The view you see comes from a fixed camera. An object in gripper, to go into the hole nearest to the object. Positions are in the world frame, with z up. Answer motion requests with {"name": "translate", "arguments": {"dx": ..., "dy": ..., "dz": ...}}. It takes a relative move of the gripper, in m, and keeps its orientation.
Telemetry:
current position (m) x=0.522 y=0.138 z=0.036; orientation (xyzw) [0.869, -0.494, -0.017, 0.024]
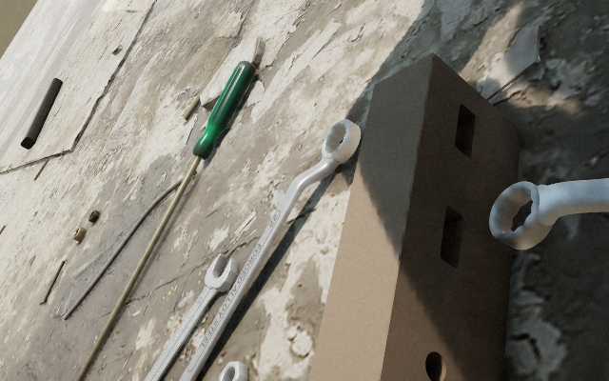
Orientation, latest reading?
[0.869, -0.494, -0.017, 0.024]
